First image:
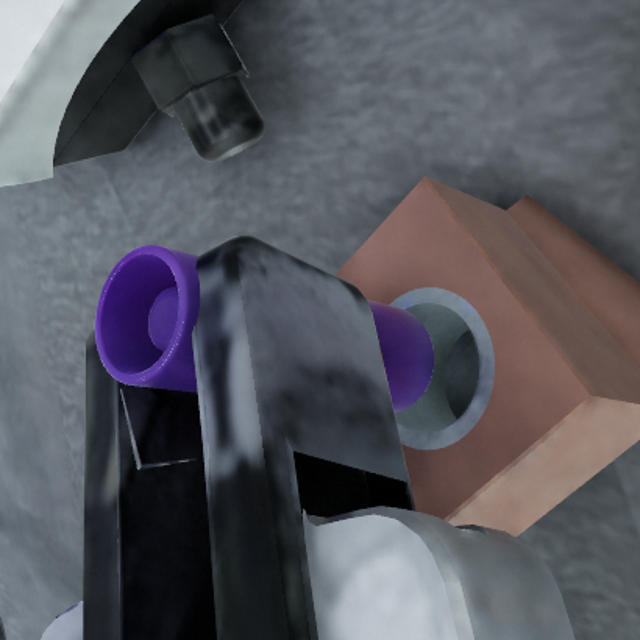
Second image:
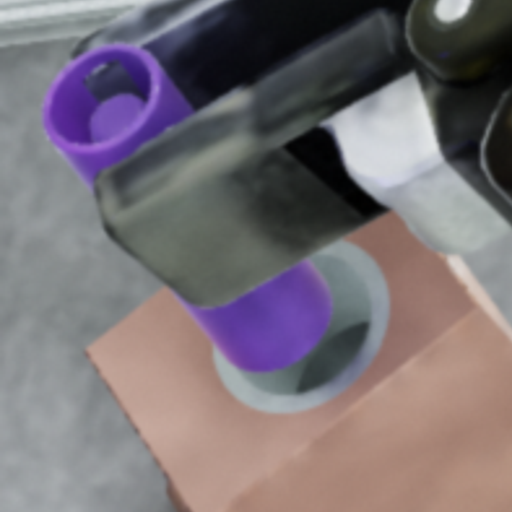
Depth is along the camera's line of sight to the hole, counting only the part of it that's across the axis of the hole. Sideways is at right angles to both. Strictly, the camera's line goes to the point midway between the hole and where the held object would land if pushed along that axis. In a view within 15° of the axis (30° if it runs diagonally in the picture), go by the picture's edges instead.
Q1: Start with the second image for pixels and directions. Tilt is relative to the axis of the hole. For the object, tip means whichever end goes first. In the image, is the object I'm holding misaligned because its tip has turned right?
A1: No

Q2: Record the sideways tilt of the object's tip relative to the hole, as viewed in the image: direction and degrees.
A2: Left, 4°

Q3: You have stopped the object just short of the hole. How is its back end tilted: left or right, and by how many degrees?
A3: Right, 4°

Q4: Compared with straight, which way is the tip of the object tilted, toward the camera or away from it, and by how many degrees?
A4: Toward the camera, 3°

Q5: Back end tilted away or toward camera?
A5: away

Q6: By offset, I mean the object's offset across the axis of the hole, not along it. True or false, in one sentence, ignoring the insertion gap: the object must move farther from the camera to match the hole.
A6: True, it must move farther from the camera.

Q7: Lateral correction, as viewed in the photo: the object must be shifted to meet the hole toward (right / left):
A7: Right
